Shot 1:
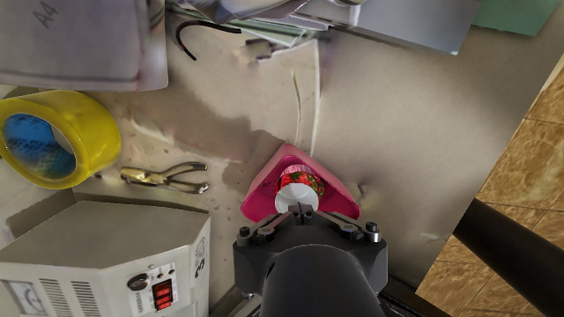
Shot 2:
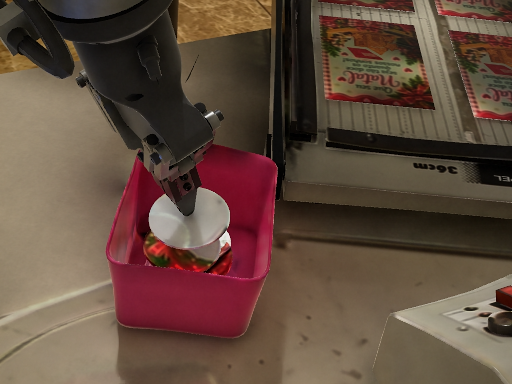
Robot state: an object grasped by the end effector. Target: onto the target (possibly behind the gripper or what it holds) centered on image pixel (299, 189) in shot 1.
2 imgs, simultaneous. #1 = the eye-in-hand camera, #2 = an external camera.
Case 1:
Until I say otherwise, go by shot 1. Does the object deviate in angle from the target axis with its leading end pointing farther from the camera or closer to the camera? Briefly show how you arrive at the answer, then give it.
If it were straight, the object would be seen about 36° from end-on
It's seen about 28° from end-on
Its rear end leans 36 - 28 = 8° closer to the camera, so its leading end points farther from the camera
=> Farther
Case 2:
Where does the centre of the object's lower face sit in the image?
[296, 202]
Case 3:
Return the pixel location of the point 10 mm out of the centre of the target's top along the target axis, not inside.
[300, 193]
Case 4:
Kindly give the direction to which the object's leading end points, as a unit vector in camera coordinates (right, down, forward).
[0.02, -0.25, 0.97]
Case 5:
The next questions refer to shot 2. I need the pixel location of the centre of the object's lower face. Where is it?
[189, 218]
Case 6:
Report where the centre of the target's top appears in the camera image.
[182, 244]
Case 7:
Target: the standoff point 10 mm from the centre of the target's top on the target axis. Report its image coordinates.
[182, 233]
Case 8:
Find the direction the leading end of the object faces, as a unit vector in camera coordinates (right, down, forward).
[-0.01, 0.68, 0.73]
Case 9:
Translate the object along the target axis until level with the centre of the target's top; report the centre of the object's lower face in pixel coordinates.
[187, 250]
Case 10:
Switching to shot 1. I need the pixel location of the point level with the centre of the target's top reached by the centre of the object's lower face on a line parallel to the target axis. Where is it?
[294, 189]
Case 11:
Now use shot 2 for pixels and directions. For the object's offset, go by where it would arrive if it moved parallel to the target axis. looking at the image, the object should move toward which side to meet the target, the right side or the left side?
the left side
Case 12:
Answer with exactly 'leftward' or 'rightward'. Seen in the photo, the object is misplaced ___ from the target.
rightward
